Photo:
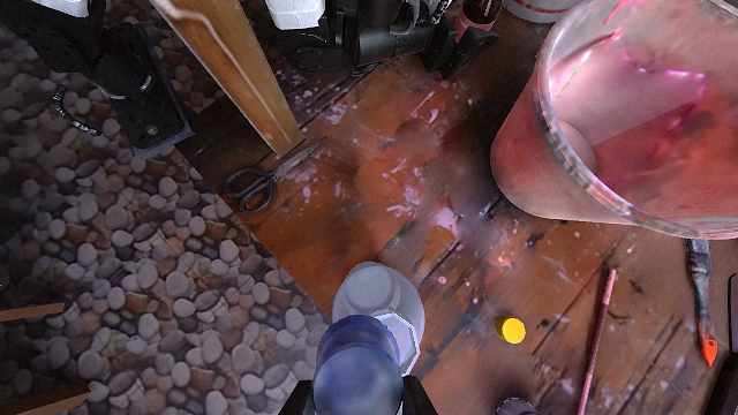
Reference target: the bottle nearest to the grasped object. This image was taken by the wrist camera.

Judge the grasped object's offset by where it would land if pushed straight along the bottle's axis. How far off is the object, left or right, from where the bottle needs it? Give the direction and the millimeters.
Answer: 12.8 mm left
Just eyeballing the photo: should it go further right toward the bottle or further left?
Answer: It should go further right.
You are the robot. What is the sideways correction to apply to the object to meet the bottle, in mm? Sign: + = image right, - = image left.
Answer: +12.8 mm
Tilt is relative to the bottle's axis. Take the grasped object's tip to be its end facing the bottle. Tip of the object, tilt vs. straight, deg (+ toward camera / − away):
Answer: 9°
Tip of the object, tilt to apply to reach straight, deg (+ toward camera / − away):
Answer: -9°
